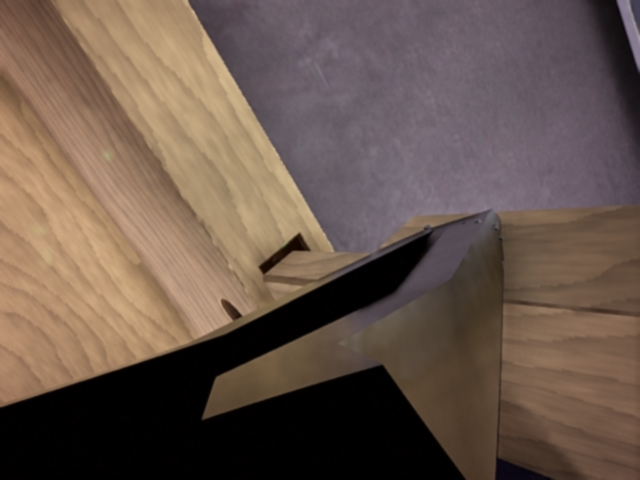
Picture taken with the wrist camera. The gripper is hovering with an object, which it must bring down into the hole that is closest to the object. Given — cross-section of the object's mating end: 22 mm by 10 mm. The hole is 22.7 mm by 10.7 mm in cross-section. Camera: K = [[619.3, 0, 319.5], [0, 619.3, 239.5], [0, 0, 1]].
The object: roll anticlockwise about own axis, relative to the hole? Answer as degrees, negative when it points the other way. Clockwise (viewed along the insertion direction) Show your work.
Across its leading end, its midline runs from (286, 320) to (319, 290)
Matched to the hole, that would run from (286, 320) to (319, 289)
So it's rolled about 1° clockwise
Final answer: -1

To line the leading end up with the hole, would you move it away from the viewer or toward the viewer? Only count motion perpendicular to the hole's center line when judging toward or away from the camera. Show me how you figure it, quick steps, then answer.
Leading end at (303, 304), hole at (307, 294)
Gap along the axis ≈ 2.3 mm
Pushed straight in, it lands at (297, 303)
Its miss has a component of 7.9 px toward the viewer
Scale that way ≈ 3.95 px/mm
Offset = 7.9 / 3.95 = 2.0 mm
Final answer: Away

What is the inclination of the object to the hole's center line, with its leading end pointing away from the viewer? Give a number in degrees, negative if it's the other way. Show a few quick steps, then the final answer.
Leading end at (303, 304)
50 mm back along its center line: (488, 335)
If it were straight, that would be at (490, 351)
The difference has a component of 5.3 px toward the viewer
At about 4.76 px/mm, that's 5.3 / 4.76 = 1.1 mm
Its rear end leans asin(1.1 / 50) = 1° that way, so its leading end points away from the viewer
Final answer: 1
